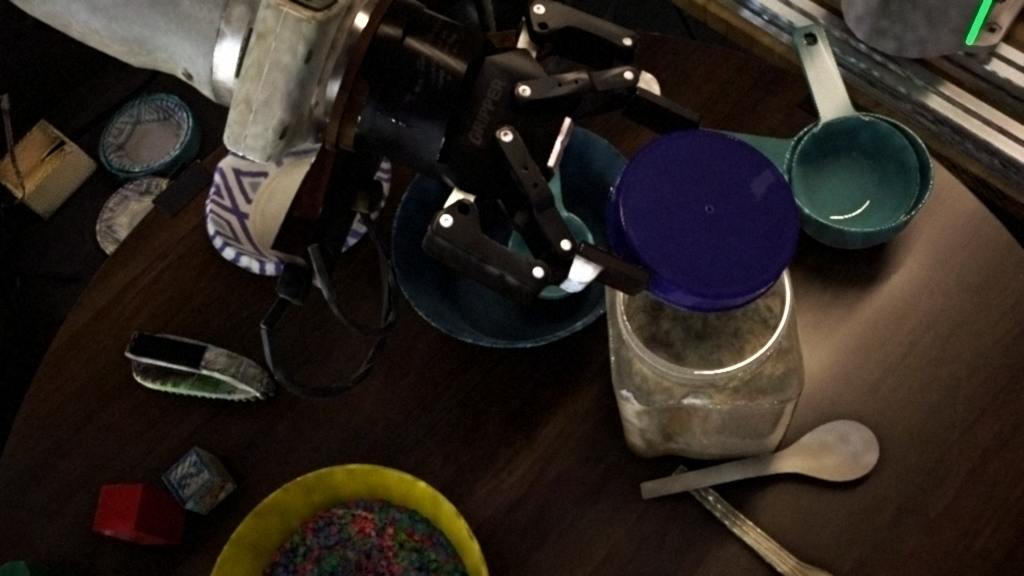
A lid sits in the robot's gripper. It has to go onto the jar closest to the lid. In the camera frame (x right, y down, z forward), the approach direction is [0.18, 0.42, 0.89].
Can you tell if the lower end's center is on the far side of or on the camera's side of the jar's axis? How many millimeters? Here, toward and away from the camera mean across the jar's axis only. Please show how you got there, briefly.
Lower end at (698, 224), jar at (702, 292)
Gap along the axis ≈ 21.1 mm
Pushed straight on, it lands at (698, 243)
Its miss has a component of 48.7 px away from the camera
Scale that way ≈ 1.75 px/mm
Offset = 48.7 / 1.75 = 27.8 mm
=> far side, 27.8 mm
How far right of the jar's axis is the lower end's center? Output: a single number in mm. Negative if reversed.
-3.1
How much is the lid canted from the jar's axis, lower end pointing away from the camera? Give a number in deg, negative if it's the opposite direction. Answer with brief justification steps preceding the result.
Lower end at (698, 224)
10 mm back along its center line: (705, 215)
If it were straight, that would be at (699, 214)
The difference has a component of 0.7 px towards the camera
At about 1.79 px/mm, that's 0.7 / 1.79 = 0.4 mm
Its tail end leans asin(0.4 / 10) = 2° that way, so its lower end points away from the camera
=> 2
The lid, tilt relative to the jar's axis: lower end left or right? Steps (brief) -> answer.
Lower end at (698, 224)
10 mm back along its center line: (705, 215)
If it were straight, that would be at (699, 214)
The difference has a component of 6.0 px right
At about 2.1 px/mm, that's 6.0 / 2.1 = 2.9 mm
Its tail end leans asin(2.9 / 10) = 17° that way, so its lower end points left
=> left
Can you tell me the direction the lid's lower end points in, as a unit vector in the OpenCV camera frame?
[-0.10, 0.35, 0.93]
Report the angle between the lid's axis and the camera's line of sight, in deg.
31°
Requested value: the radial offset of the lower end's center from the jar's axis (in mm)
28.1 mm
